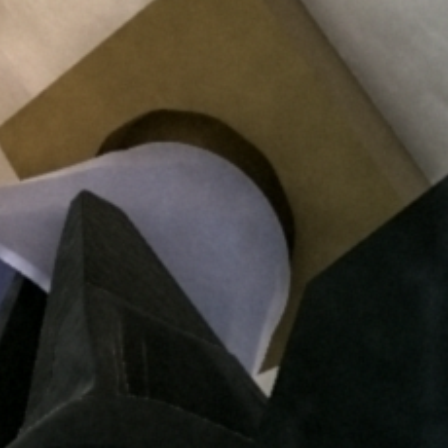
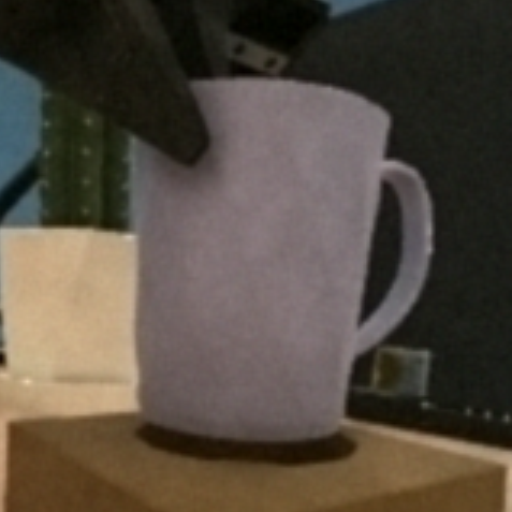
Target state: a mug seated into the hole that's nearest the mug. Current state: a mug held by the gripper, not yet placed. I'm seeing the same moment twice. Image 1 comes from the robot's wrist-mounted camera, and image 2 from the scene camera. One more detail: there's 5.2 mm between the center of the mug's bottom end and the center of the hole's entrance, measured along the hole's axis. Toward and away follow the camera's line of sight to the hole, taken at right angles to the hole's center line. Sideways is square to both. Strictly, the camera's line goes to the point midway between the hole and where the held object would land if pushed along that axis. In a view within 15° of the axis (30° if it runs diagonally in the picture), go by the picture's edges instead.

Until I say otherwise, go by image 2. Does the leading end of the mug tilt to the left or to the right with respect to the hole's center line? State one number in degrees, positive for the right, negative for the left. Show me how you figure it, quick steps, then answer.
Leading end at (237, 415)
50 mm back along its center line: (248, 271)
If it were straight, that would be at (244, 271)
The difference has a component of 3.1 px to the right
At about 2.92 px/mm, that's 3.1 / 2.92 = 1.1 mm
Its back end leans asin(1.1 / 50) = 1° that way, so its leading end points to the left
Answer: -1

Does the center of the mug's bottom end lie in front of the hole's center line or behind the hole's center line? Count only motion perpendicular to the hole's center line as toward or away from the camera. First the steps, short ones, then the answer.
Image 2: leading end at (237, 415), hole at (245, 435)
Image 1: leading end at (182, 249), hole at (181, 220)
Let g be the gap along the axis, d the offset away from image 2's camera, and s the offset to the right in image 2
s ≈ -3.0 mm
In image 2 it looks 6.6 mm out along the axis: 0.98 g + 0.21 d = 6.6
In image 1 it looks 6.9 mm across the axis (down is positive): 0.67 d - 0.75 s = 6.9
Solving: g = 5.2 mm, d = 6.9 mm
Answer: Behind

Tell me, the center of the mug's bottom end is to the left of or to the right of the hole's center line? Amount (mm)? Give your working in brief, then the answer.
Leading end at (237, 415), hole at (245, 435)
Gap along the axis ≈ 5.2 mm
Pushed straight in, it lands at (236, 430)
Its miss has a component of 8.8 px to the left
Scale that way ≈ 2.95 px/mm
Offset = 8.8 / 2.95 = 3.0 mm
Answer: 3.0 mm left

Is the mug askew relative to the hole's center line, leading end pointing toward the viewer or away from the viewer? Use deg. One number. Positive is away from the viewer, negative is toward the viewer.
1
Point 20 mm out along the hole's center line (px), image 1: (154, 243)
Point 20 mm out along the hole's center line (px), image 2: (248, 376)
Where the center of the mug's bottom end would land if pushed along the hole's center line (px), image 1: (188, 243)
